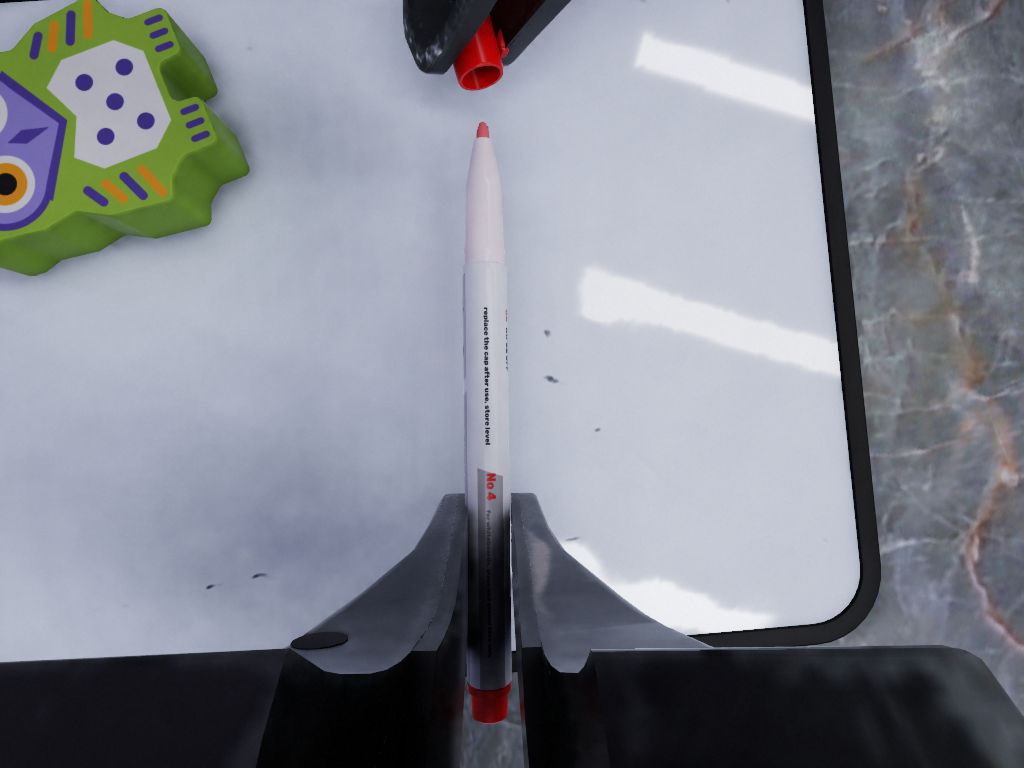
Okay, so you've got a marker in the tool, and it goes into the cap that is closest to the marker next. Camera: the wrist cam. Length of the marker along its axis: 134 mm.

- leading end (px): [482, 122]
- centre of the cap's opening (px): [481, 77]
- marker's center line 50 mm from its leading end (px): [485, 342]
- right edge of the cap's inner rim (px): [500, 71]
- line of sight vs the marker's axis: 66°
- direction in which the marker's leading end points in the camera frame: [-0.01, -1.00, 0.01]
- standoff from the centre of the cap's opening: 8.6 mm
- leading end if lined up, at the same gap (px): [491, 114]
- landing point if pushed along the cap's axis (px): [473, 85]
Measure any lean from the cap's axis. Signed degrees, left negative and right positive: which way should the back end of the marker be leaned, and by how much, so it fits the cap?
+14°
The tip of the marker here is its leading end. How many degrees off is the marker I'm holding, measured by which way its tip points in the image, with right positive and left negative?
14°
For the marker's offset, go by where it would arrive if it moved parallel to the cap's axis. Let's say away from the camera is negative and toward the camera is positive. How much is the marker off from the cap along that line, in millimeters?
-2.4 mm
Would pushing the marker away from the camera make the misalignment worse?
Yes
